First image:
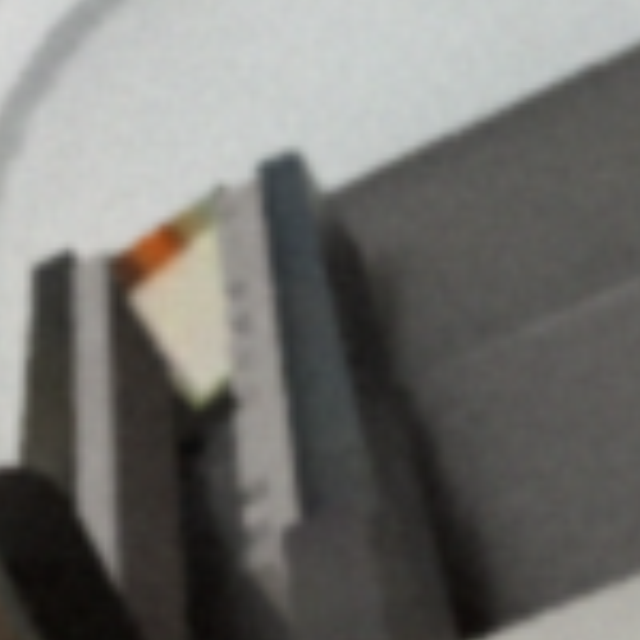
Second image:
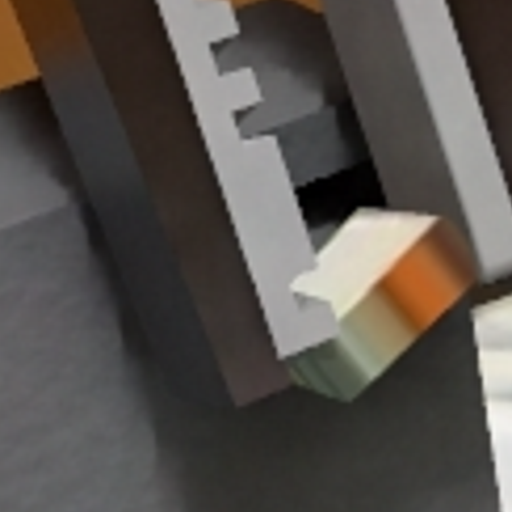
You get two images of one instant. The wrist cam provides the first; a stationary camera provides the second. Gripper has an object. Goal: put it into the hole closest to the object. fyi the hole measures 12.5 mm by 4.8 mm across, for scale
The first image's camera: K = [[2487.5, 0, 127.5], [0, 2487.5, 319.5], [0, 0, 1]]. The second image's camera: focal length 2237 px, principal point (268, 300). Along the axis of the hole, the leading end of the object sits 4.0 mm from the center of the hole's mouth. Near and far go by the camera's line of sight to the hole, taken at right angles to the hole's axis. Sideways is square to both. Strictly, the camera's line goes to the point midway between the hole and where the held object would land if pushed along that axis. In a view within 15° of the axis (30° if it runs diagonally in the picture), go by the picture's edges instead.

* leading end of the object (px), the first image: (245, 360)
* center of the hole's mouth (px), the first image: (240, 425)
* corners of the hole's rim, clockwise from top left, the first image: (179, 443), (309, 384), (305, 406), (171, 466)
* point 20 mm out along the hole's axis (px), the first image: (123, 220)
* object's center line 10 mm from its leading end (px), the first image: (194, 271)
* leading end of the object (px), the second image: (314, 290)
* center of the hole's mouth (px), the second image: (307, 218)
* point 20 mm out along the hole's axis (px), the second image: (470, 316)
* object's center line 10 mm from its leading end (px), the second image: (372, 303)
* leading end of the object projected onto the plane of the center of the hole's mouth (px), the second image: (285, 271)
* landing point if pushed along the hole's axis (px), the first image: (268, 400)

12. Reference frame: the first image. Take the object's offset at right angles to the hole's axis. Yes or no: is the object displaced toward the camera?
No

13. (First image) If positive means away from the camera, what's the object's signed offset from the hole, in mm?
+2.3 mm

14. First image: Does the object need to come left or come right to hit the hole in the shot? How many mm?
Left, 3.0 mm

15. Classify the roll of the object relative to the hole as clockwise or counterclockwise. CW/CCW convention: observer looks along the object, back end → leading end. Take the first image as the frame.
counterclockwise

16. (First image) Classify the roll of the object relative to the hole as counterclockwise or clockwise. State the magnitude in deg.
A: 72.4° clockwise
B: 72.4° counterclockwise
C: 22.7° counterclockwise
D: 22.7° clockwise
C

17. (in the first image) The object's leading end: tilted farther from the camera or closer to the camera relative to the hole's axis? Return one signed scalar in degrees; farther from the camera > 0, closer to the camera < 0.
16.9

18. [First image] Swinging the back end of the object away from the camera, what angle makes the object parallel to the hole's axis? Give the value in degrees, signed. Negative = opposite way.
16.9

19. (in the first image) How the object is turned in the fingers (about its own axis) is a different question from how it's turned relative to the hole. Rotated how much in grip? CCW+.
+22.1°

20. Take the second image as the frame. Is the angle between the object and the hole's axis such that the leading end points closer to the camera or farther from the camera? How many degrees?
farther, 15.1°

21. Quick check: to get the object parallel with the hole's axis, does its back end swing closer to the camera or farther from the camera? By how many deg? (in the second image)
farther, 15.1°
